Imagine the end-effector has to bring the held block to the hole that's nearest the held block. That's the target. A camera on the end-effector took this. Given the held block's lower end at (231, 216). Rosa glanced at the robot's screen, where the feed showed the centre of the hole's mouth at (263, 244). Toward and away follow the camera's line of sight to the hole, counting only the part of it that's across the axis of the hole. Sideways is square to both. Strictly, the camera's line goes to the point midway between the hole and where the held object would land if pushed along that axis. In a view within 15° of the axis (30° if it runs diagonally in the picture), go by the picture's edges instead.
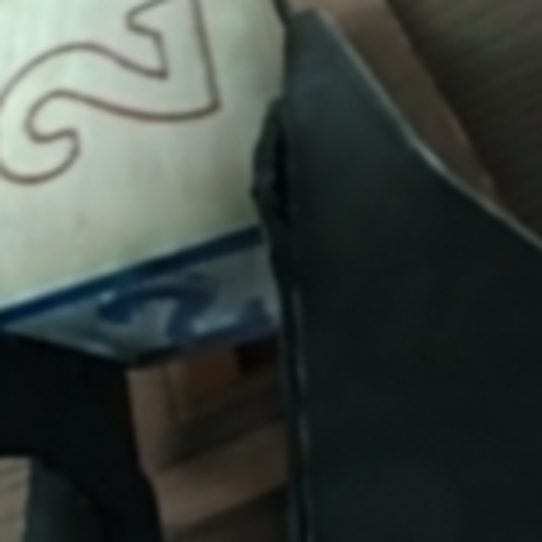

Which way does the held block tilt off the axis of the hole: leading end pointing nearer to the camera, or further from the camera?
further

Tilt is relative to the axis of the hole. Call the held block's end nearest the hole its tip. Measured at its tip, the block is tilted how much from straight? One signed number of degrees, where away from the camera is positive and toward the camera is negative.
+9°

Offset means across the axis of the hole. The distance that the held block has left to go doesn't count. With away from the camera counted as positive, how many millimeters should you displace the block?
4.1 mm

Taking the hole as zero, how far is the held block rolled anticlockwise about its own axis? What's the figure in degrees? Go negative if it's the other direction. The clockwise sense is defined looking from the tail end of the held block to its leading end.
-8

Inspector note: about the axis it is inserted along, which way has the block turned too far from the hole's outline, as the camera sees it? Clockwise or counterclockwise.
clockwise

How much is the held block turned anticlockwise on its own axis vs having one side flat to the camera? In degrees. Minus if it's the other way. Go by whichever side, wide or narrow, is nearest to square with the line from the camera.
-34

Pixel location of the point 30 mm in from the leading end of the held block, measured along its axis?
(94, 95)

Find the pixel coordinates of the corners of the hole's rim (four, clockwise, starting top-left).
(150, 205), (326, 109), (411, 295), (194, 396)

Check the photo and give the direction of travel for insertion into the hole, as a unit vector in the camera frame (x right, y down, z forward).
[0.43, 0.42, 0.80]

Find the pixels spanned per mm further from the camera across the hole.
5.9

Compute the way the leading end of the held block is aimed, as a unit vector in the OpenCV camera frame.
[0.33, 0.34, 0.88]

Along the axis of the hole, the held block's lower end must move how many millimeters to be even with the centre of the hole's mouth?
15.3 mm

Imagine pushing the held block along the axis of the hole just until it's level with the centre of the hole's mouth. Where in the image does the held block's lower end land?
(282, 261)

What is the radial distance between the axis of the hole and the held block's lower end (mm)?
4.1 mm
